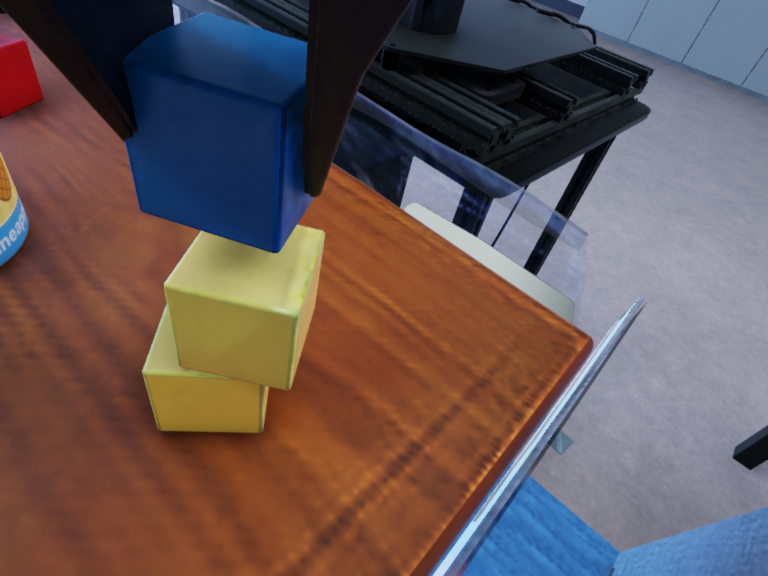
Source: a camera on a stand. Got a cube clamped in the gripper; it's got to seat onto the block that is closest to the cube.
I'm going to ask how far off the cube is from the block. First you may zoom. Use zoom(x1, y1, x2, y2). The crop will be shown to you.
zoom(110, 0, 510, 400)
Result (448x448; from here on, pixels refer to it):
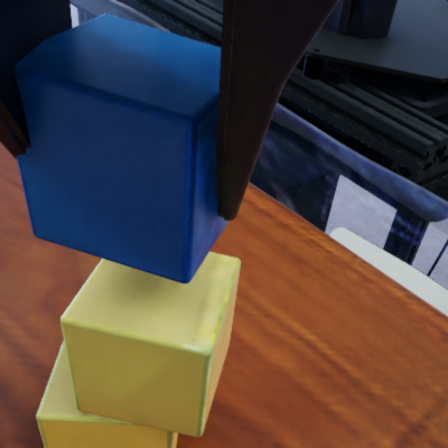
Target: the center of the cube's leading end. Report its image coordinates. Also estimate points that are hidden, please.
(148, 218)
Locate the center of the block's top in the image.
(159, 285)
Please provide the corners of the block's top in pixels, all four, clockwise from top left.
(116, 229), (242, 256), (211, 353), (55, 321)
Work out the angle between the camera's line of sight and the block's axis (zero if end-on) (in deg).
49 degrees
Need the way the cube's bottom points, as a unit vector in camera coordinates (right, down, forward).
[-0.19, 0.70, 0.69]
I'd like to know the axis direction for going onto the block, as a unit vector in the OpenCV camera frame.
[-0.19, 0.71, 0.68]
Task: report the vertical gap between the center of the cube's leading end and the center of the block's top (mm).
14 mm
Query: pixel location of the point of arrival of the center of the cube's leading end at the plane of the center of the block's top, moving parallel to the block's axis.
(149, 275)
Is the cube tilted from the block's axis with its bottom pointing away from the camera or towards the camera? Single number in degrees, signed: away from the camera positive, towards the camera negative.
1
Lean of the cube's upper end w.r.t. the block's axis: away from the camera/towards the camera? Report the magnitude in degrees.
towards, 1 degree
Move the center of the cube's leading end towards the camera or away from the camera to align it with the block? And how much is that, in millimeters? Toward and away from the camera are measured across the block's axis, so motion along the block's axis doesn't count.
towards, 3 mm
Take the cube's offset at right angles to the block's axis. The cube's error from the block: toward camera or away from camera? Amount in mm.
Away from camera, 3 mm.
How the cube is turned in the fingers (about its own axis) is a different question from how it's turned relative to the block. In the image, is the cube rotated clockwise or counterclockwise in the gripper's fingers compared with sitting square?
clockwise
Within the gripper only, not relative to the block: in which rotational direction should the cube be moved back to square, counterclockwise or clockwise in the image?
Counterclockwise
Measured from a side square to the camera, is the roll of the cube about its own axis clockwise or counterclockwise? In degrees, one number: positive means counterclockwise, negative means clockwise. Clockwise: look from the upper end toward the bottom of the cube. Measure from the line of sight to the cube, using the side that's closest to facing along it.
-27
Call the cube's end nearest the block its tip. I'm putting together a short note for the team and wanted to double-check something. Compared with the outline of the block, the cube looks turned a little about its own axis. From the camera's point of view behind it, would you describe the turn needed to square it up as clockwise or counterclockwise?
Counterclockwise
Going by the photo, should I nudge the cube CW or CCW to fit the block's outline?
Nudge it 8° CCW.
